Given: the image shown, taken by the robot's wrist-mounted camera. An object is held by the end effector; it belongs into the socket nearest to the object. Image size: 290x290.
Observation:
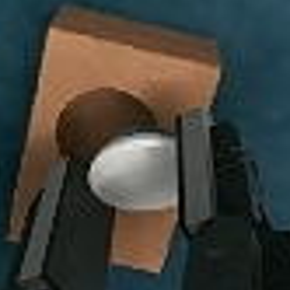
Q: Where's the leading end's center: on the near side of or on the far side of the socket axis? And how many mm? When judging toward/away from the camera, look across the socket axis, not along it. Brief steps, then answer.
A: Leading end at (144, 150), socket at (106, 135)
Gap along the axis ≈ 15.0 mm
Pushed straight in, it lands at (146, 123)
Its miss has a component of 18.3 px to the near side
Scale that way ≈ 3.13 px/mm
Offset = 18.3 / 3.13 = 5.8 mm
Answer: near side, 5.8 mm
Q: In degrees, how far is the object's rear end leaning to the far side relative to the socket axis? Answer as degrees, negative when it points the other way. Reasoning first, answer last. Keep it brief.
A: Leading end at (144, 150)
10 mm back along its center line: (146, 183)
If it were straight, that would be at (142, 171)
The difference has a component of 13.0 px to the far side
At about 3.57 px/mm, that's 13.0 / 3.57 = 3.6 mm
Its rear end leans asin(3.6 / 10) = 21° that way, so its leading end points to the near side
Answer: 21
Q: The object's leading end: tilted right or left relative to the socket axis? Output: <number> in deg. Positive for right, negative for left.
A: -9
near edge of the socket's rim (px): (113, 88)
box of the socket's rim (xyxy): [55, 88, 158, 180]
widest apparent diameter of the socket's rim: 103 px
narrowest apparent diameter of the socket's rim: 92 px
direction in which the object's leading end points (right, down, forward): [-0.08, -0.64, 0.76]
